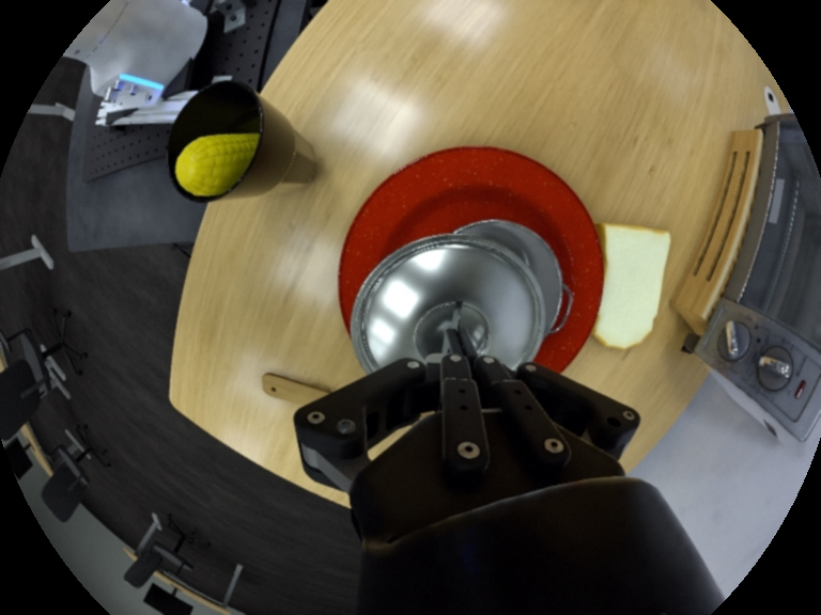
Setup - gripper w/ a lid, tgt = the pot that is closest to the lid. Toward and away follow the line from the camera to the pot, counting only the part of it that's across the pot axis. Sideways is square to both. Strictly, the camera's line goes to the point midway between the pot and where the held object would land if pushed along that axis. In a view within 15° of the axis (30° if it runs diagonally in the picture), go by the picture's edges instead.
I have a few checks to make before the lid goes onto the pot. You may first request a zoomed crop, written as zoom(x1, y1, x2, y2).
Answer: zoom(210, 30, 680, 500)
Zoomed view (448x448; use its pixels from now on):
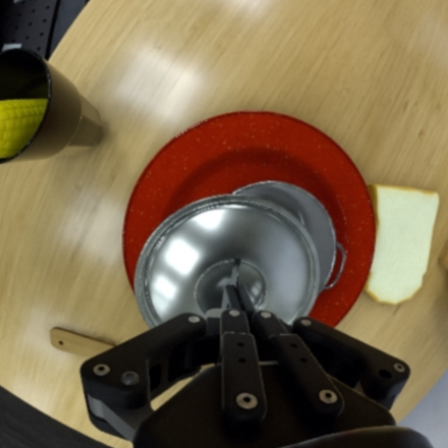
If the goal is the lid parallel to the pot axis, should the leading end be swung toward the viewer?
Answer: No
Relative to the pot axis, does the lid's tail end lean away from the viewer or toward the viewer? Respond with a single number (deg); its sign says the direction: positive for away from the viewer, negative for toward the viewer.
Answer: +6
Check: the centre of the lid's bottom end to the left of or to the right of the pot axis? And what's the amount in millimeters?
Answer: Left, 37 mm
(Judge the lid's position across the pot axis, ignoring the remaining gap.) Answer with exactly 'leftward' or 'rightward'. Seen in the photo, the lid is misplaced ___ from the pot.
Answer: leftward
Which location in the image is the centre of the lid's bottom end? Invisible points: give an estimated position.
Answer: (229, 286)
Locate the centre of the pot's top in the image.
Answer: (271, 256)
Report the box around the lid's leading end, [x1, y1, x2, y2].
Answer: [143, 200, 310, 351]
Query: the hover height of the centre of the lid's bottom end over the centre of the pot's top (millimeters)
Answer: 45 mm
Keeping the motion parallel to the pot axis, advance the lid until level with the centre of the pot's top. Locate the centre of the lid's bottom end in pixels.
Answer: (223, 264)
